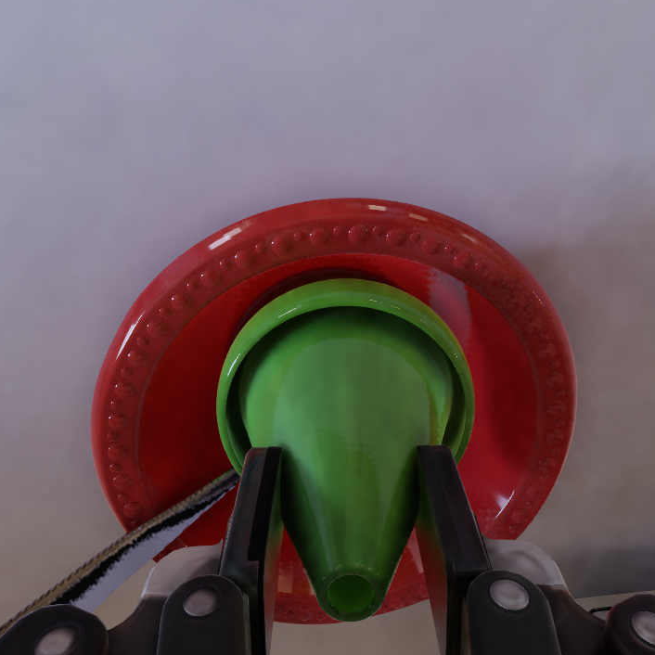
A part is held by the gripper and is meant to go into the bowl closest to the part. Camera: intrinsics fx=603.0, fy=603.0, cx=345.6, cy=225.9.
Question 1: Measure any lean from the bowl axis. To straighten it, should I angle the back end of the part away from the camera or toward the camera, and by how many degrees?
Away from the camera, 5 degrees
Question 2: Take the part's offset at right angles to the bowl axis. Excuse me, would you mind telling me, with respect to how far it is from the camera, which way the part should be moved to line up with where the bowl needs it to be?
Farther from the camera
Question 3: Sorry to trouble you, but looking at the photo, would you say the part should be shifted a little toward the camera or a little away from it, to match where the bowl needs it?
away
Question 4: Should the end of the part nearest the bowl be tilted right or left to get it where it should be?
left
